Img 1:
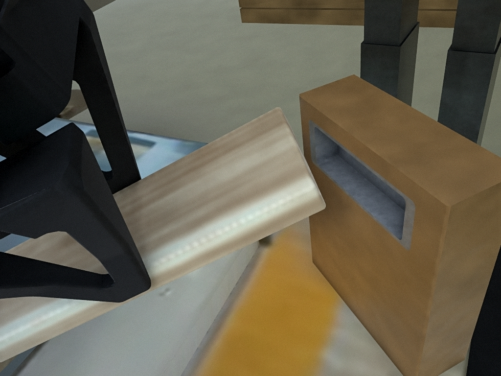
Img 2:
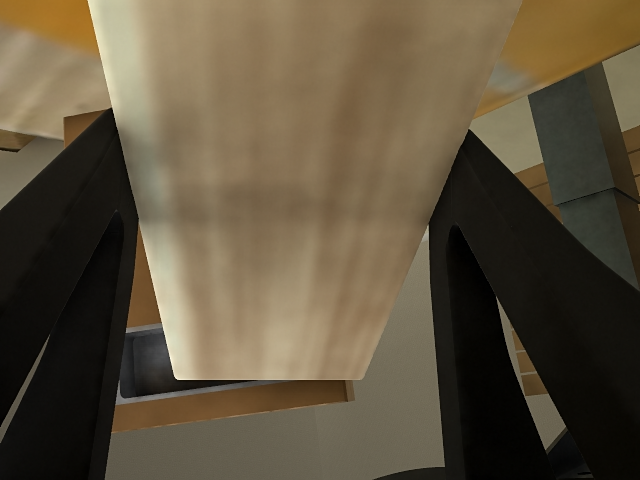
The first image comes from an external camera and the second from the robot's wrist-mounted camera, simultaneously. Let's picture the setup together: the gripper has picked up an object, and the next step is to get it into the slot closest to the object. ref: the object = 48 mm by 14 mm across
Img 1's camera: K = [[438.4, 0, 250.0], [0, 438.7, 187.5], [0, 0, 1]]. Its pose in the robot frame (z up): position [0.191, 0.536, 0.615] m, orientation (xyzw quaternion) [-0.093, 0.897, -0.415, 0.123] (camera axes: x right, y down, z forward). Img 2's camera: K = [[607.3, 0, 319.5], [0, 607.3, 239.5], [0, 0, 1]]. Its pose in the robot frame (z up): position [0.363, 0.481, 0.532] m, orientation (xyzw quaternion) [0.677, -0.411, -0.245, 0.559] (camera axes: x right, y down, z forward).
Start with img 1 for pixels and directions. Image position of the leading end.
[301, 153]
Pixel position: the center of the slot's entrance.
[354, 178]
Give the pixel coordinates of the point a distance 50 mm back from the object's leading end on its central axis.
[188, 210]
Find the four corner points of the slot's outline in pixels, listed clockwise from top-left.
[314, 125], [406, 199], [401, 242], [316, 163]
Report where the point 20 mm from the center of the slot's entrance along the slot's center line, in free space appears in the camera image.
[305, 199]
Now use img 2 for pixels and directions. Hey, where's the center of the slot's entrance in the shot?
[207, 353]
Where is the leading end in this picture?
[270, 356]
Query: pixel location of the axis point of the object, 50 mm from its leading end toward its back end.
[280, 248]
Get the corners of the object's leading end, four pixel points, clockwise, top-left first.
[178, 330], [359, 332], [364, 381], [173, 381]
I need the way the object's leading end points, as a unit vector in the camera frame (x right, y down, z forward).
[-0.11, 0.57, 0.81]
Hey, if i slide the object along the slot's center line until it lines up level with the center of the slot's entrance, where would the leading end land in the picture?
[278, 358]
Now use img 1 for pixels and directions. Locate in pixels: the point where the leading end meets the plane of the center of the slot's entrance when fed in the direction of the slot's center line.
[323, 144]
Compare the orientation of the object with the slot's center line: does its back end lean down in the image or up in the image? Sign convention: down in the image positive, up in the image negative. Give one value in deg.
4
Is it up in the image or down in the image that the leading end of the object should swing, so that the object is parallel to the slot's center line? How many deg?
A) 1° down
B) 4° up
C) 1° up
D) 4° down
D
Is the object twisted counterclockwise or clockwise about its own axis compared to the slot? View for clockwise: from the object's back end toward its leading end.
clockwise
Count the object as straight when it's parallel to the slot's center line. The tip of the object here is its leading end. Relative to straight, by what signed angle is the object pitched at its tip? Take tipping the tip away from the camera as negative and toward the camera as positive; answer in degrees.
+25°
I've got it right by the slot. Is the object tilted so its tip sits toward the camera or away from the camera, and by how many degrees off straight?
Tip toward the camera, 25°
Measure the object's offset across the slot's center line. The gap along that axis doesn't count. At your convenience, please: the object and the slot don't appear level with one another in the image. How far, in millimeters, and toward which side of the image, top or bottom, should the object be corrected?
Toward the bottom, 15.9 mm
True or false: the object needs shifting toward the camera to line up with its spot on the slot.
True
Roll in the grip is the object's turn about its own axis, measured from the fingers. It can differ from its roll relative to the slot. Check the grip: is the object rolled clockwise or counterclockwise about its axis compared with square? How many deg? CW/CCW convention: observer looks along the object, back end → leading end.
counterclockwise, 1°
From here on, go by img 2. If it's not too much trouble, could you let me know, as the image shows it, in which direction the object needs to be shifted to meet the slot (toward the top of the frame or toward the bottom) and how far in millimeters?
Toward the top of the frame, 1.4 mm
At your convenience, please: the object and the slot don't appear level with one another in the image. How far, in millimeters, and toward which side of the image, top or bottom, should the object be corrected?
Toward the top, 1.4 mm
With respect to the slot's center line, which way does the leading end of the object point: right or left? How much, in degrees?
left, 13°
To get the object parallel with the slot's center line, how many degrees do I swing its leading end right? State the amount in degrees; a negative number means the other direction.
13
